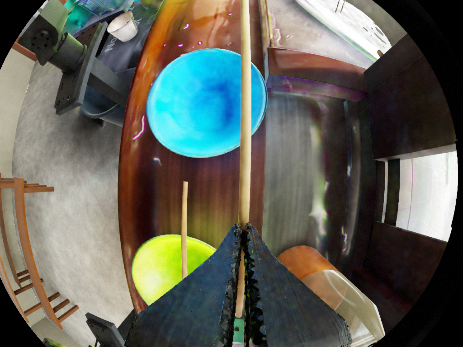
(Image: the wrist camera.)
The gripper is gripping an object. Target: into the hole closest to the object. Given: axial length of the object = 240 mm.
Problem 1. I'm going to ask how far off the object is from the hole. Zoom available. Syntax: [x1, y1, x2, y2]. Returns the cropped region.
[170, 247, 270, 347]
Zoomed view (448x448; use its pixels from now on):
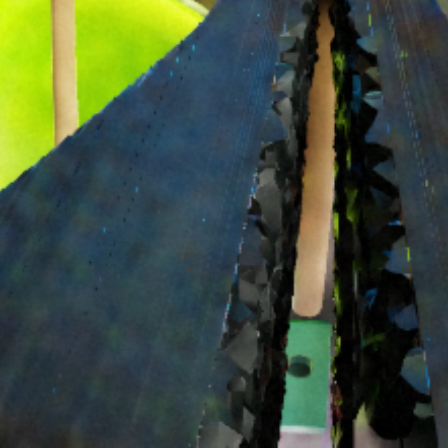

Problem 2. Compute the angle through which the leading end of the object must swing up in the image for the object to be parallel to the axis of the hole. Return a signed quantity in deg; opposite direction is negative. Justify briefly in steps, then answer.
Leading end at [307, 304]
50 mm back along its center line: [315, 184]
If it were straight, that would be at [319, 220]
The difference has a component of 37.3 px up in the image
At about 5.01 px/mm, that's 37.3 / 5.01 = 7.4 mm
Its rear end leans asin(7.4 / 50) = 9° that way, so its leading end points down in the image
Final answer: +9
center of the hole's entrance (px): [299, 366]
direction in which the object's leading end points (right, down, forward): [0.00, 0.95, 0.30]

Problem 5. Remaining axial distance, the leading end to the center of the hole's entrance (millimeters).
Hard to tell from nearly end-on: roughly 69 to 97 mm. A look from the side would settle it.
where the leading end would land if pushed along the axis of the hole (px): [295, 374]
